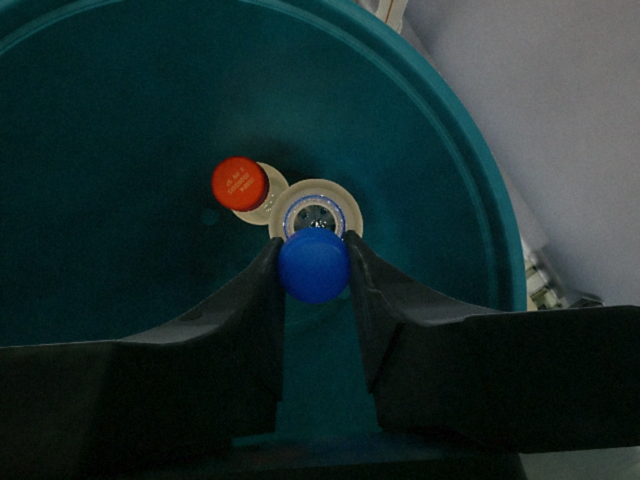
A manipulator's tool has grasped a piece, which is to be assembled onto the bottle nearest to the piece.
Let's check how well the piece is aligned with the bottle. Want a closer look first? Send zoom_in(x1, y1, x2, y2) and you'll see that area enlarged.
zoom_in(220, 160, 400, 340)
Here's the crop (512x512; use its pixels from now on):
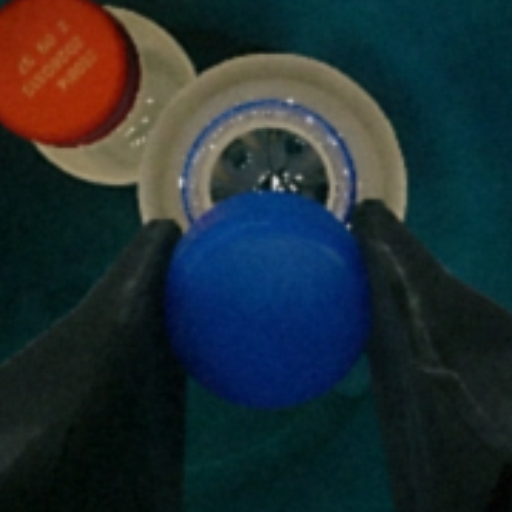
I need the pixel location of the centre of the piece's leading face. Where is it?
(267, 286)
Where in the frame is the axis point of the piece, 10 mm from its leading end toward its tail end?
(269, 309)
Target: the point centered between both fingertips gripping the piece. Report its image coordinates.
(262, 199)
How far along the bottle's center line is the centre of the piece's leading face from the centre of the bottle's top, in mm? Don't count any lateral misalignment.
Hard to tell from nearly end-on: probably 3 to 18 mm. A look from the side would help.
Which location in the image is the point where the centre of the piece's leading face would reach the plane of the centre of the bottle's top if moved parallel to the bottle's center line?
(268, 282)
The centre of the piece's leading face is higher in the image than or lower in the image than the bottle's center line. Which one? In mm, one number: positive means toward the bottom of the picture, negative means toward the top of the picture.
+15.4
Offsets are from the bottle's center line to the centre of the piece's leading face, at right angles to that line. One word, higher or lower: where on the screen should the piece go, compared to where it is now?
higher
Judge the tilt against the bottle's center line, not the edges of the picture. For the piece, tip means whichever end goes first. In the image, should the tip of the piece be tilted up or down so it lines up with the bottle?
down
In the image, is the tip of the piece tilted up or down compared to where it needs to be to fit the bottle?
up
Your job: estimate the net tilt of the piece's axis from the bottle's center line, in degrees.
14°
